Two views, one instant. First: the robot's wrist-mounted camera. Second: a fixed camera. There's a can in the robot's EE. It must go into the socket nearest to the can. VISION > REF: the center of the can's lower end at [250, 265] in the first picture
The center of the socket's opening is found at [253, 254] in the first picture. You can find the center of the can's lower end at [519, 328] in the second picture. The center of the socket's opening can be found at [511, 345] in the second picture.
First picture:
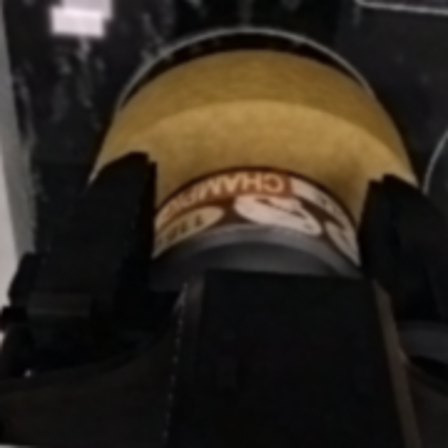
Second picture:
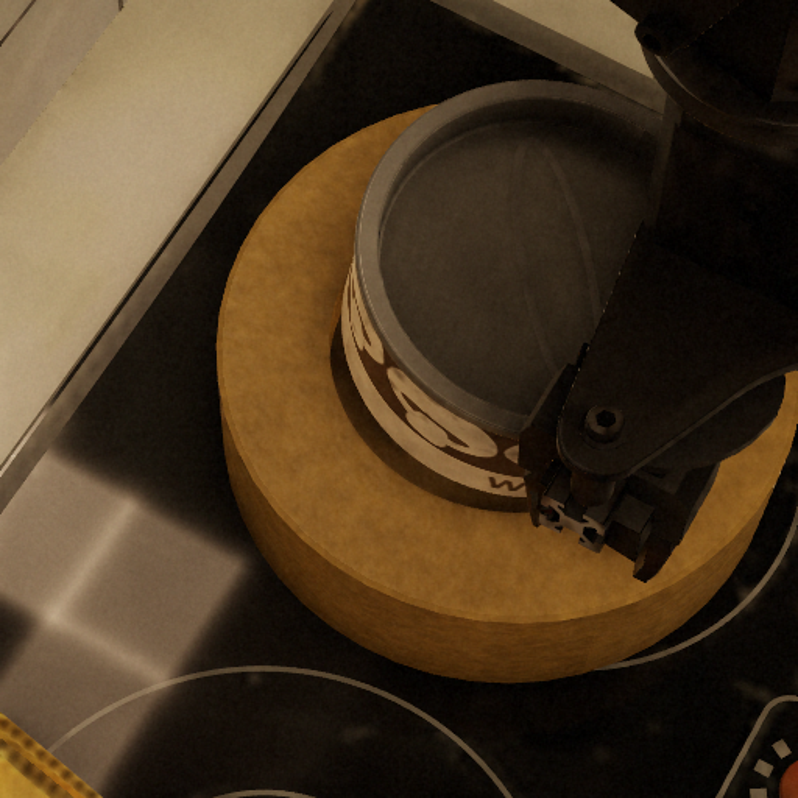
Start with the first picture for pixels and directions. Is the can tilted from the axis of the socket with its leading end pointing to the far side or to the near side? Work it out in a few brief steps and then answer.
If it were straight, the can would be seen about 44° from end-on
It's seen about 36° from end-on
Its tail end leans 44 - 36 = 8° to the near side, so its leading end points to the far side
So: Far side
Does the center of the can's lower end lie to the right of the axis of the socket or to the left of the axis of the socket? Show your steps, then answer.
Leading end at [250, 265], socket at [253, 254]
Gap along the axis ≈ 5.8 mm
Pushed straight in, it lands at [250, 252]
Its miss has a component of 2.2 px left
Scale that way ≈ 3.32 px/mm
Offset = 2.2 / 3.32 = 0.7 mm
So: Left
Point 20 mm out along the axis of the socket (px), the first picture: [253, 304]
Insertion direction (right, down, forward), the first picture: [-0.01, -0.55, 0.84]
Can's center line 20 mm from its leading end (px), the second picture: [541, 281]
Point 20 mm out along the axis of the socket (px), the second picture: [519, 291]
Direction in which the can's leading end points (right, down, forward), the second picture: [-0.14, 0.37, 0.92]
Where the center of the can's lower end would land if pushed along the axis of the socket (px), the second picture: [517, 343]
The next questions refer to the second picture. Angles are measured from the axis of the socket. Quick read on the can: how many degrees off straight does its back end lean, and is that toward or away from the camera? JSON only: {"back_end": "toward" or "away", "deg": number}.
{"back_end": "toward", "deg": 3}
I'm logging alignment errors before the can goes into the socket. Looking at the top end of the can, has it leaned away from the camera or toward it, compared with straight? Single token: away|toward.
toward
